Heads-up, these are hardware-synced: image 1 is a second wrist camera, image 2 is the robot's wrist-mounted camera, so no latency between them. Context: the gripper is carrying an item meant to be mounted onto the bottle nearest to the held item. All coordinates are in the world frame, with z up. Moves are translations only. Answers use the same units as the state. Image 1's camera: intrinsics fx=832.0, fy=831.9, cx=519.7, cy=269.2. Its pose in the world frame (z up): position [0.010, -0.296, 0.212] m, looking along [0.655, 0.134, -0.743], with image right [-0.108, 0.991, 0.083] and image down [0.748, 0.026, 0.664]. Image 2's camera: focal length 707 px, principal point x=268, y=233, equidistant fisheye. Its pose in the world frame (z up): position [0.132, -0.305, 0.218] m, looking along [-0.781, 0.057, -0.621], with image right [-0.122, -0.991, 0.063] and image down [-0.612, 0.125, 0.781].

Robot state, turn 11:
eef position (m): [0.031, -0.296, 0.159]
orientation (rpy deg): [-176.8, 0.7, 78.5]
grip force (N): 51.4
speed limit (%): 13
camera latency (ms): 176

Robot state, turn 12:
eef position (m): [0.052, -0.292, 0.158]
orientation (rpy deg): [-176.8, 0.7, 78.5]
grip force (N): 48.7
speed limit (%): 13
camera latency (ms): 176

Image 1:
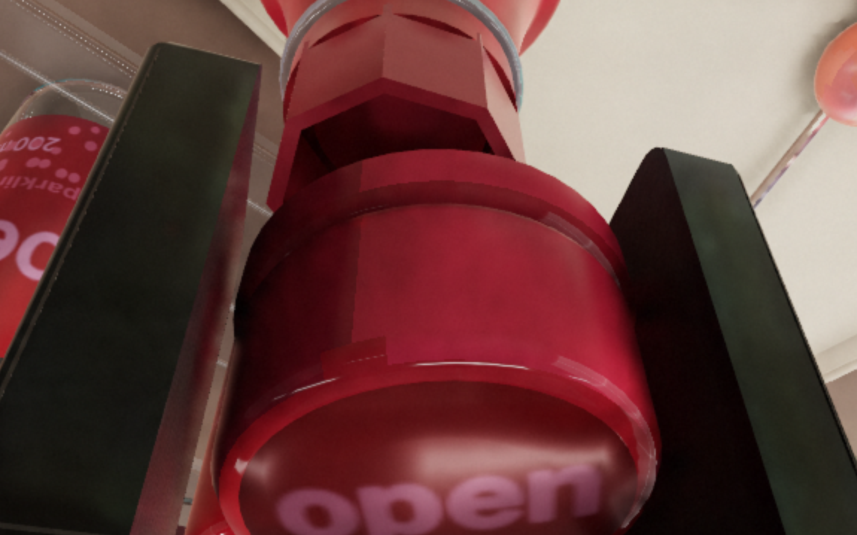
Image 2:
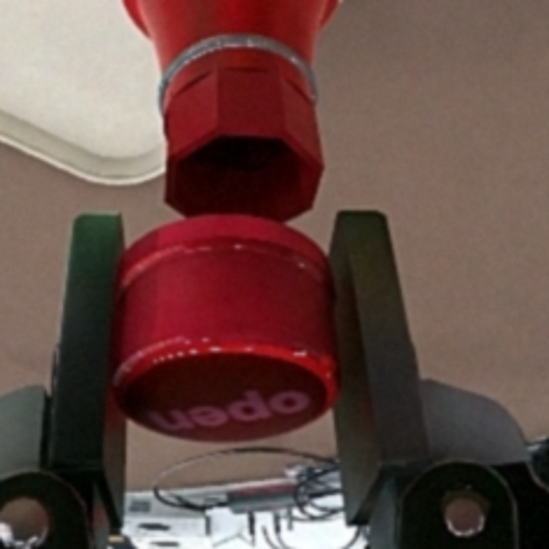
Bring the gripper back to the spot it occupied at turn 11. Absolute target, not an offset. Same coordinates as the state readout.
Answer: [0.031, -0.296, 0.159]
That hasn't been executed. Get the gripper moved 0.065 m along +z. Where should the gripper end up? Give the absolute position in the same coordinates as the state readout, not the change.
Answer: [0.052, -0.292, 0.223]
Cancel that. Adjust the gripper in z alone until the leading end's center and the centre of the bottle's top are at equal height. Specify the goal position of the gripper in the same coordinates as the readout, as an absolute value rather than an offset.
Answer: [0.052, -0.292, 0.142]
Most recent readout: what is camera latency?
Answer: 176 ms
